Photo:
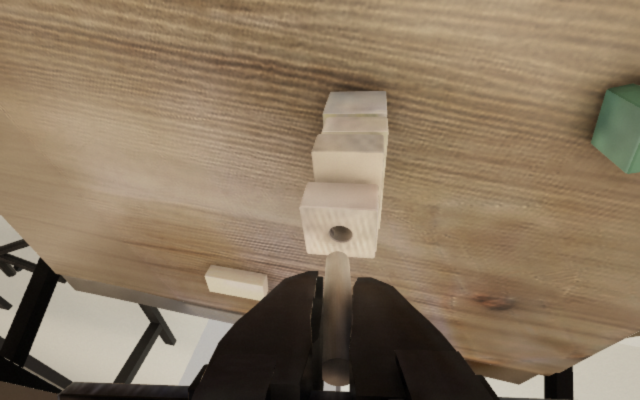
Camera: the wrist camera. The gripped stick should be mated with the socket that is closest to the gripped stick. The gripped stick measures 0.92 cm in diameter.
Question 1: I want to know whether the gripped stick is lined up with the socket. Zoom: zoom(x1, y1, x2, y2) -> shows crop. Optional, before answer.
zoom(260, 190, 410, 340)
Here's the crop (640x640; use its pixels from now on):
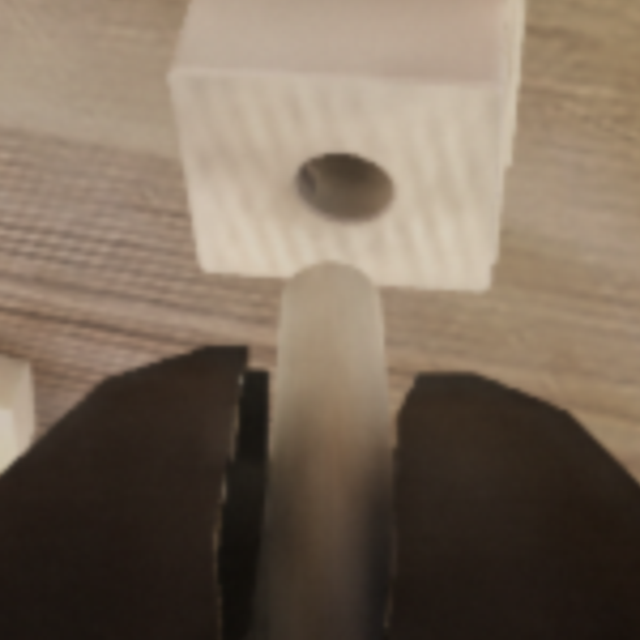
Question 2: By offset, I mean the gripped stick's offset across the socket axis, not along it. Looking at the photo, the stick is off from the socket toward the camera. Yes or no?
No
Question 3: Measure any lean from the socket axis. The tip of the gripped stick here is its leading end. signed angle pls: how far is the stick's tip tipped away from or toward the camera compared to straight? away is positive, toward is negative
+21°
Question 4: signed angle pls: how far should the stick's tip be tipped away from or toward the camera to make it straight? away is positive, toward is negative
-21°
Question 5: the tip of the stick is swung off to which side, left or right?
left
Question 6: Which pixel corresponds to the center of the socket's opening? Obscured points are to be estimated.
(343, 191)
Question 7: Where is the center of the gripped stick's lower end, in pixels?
(330, 302)
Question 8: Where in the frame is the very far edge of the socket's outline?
(339, 224)
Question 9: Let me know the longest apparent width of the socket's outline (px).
101
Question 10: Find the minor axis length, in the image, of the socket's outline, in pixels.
67
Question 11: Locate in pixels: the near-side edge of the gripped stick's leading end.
(335, 259)
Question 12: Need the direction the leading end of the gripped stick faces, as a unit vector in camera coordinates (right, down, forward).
[0.06, -0.35, 0.94]
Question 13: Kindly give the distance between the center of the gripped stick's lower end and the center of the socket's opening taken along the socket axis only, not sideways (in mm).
9.8
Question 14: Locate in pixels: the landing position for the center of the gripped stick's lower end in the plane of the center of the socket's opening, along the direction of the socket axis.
(341, 222)
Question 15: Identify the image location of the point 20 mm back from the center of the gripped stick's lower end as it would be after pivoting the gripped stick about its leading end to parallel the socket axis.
(303, 505)
